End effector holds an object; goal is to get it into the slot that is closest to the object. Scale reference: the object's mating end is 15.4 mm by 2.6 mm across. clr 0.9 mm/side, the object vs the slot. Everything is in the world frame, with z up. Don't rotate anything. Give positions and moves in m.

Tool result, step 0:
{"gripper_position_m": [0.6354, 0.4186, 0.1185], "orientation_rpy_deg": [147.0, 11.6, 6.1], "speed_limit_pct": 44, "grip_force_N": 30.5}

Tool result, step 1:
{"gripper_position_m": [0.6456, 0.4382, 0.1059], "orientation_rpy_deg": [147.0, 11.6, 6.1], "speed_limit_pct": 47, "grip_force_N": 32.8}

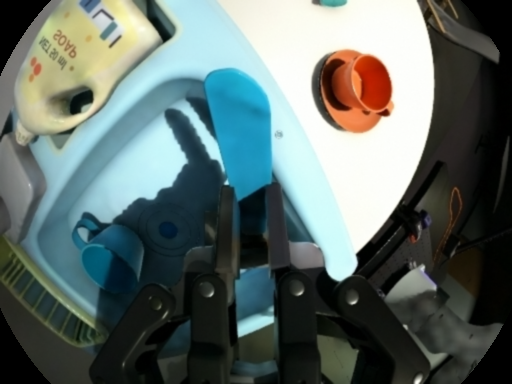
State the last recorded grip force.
32.8 N
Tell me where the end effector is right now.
[0.6456, 0.4382, 0.1059]
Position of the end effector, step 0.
[0.6354, 0.4186, 0.1185]
